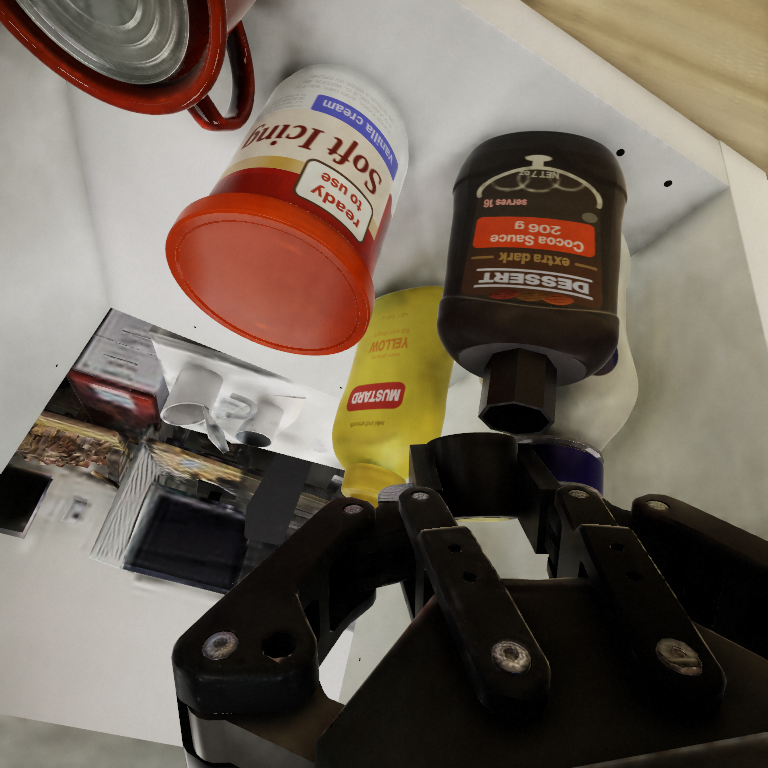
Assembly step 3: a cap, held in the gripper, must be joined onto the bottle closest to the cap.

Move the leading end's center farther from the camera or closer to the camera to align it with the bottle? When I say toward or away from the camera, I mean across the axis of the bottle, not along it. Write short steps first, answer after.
Leading end at (470, 443), bottle at (515, 419)
Gap along the axis ≈ 11.0 mm
Pushed straight on, it lands at (474, 416)
Its miss has a component of 1.6 px farther from the camera
Scale that way ≈ 1.27 px/mm
Offset = 1.6 / 1.27 = 1.3 mm
Answer: closer
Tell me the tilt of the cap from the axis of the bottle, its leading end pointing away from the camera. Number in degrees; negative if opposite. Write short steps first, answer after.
If it were straight, the cap would be seen about 66° from end-on
It's seen about 77° from end-on
Its back end leans 77 - 66 = 11° farther from the camera, so its leading end points closer to the camera
Answer: -11
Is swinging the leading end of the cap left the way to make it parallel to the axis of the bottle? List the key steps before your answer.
Leading end at (470, 443)
20 mm back along its center line: (475, 500)
If it were straight, that would be at (463, 497)
The difference has a component of 12.3 px right
At about 3.02 px/mm, that's 12.3 / 3.02 = 4.1 mm
Its back end leans asin(4.1 / 20) = 12° that way, so its leading end points left
Answer: no
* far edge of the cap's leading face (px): (469, 452)
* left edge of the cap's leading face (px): (426, 445)
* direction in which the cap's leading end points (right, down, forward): [-0.01, -0.94, 0.35]
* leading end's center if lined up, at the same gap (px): (512, 447)
